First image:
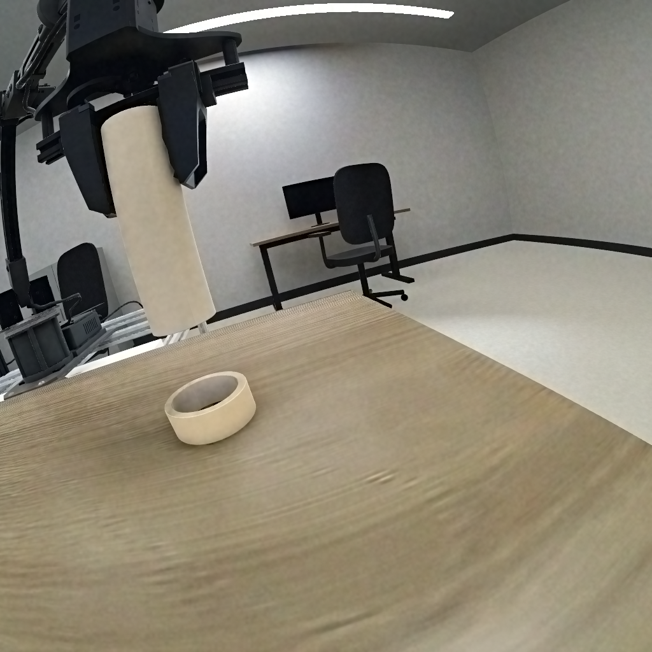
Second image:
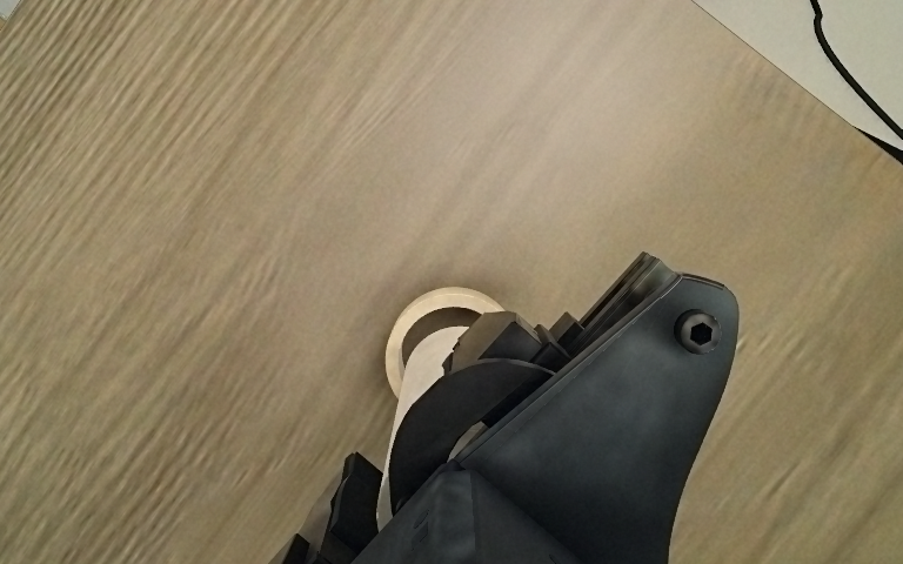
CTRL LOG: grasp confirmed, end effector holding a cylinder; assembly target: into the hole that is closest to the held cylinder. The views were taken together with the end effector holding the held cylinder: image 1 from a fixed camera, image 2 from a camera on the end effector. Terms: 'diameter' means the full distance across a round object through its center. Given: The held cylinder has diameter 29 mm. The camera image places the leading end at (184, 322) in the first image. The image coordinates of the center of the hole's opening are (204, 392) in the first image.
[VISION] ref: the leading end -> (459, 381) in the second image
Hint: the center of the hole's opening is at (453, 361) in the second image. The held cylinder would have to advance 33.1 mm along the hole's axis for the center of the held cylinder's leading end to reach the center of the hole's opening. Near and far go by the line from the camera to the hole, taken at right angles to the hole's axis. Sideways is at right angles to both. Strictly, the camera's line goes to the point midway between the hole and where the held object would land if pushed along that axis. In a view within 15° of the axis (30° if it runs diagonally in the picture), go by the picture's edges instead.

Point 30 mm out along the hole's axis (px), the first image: (180, 331)
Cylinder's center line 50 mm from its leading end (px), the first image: (150, 208)
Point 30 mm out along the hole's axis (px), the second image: (452, 386)
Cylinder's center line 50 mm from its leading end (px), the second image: (462, 440)
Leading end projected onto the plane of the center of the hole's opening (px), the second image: (460, 354)
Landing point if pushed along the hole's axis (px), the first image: (209, 390)

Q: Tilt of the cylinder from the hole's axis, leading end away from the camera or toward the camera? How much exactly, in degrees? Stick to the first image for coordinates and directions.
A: Away, 1°

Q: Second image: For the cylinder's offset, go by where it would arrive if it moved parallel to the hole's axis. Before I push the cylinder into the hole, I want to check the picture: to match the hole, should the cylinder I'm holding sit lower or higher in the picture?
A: lower
